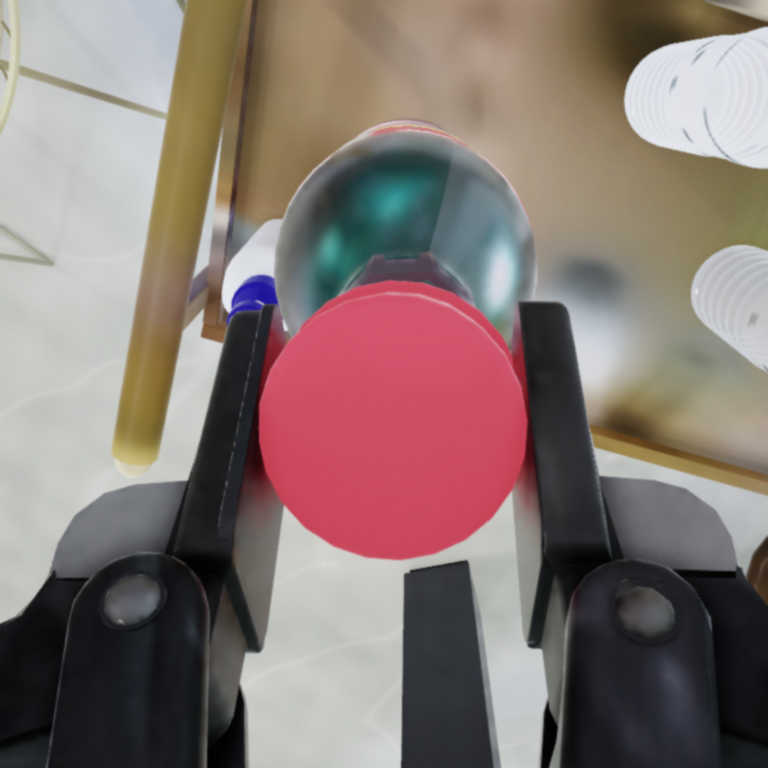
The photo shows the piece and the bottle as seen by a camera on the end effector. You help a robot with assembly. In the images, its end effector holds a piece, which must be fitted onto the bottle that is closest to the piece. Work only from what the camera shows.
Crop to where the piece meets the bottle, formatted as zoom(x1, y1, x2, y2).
zoom(200, 180, 620, 600)
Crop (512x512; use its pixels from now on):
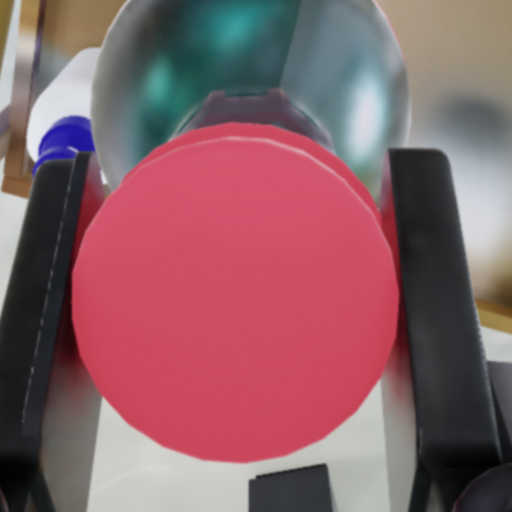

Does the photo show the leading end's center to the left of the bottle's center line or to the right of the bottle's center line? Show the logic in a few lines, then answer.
Leading end at (241, 273), bottle at (250, 201)
Gap along the axis ≈ 27.0 mm
Pushed straight on, it lands at (244, 200)
Its miss has a component of 5.3 px to the left
Scale that way ≈ 7.37 px/mm
Offset = 5.3 / 7.37 = 0.7 mm
Answer: Left

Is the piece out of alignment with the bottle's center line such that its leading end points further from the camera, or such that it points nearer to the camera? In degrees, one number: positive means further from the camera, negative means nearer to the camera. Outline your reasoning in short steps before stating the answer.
If it were straight, the piece would be seen about 21° from end-on
It's seen about 9° from end-on
Its rear end leans 21 - 9 = 12° nearer to the camera, so its leading end points further from the camera
Answer: 12

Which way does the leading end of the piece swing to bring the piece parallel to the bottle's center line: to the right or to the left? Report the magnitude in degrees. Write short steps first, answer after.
Leading end at (241, 273)
20 mm back along its center line: (233, 305)
If it were straight, that would be at (237, 352)
The difference has a component of 5.7 px to the left
At about 11.02 px/mm, that's 5.7 / 11.02 = 0.5 mm
Its rear end leans asin(0.5 / 20) = 1° that way, so its leading end points to the right
Answer: 1° left

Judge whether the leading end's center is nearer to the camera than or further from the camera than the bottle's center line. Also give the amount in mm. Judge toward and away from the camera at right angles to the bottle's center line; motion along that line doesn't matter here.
0.1 mm nearer

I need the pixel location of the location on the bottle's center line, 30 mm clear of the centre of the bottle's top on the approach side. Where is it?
(247, 283)

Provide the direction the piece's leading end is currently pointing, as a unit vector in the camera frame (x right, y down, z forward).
[0.05, -0.12, 0.99]

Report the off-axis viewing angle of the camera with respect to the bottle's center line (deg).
17
